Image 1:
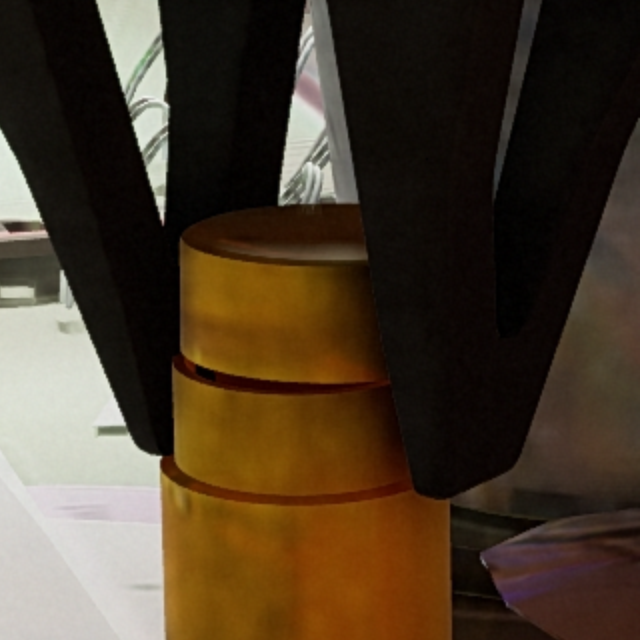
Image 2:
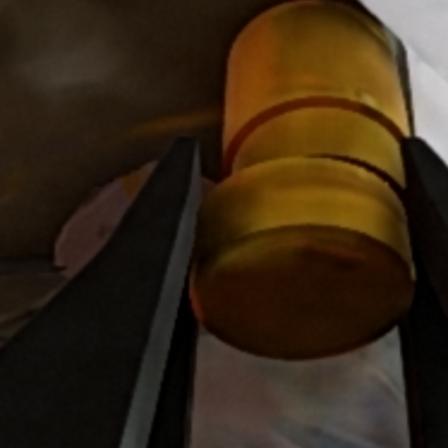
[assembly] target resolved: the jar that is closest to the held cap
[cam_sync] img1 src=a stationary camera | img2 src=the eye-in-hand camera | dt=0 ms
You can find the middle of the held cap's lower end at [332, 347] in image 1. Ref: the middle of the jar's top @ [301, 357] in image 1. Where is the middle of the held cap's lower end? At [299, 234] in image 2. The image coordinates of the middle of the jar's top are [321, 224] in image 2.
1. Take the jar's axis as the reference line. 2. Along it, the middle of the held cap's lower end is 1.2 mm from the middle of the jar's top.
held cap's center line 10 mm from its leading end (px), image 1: [331, 243]
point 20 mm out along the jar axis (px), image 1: [297, 151]
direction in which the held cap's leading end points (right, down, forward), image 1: [0.03, 0.98, 0.20]
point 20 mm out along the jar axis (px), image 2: [328, 343]
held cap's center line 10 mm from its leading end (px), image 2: [302, 294]
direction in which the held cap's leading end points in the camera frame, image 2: [-0.02, -0.71, 0.70]
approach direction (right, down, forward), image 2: [0.00, -0.68, 0.74]
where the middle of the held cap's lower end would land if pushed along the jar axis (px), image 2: [299, 228]
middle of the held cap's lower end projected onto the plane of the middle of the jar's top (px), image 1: [332, 359]
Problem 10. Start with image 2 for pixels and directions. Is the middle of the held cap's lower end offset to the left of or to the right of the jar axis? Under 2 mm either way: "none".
left
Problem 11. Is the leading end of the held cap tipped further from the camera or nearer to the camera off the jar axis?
nearer
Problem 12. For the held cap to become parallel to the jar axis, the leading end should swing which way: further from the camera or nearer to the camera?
further
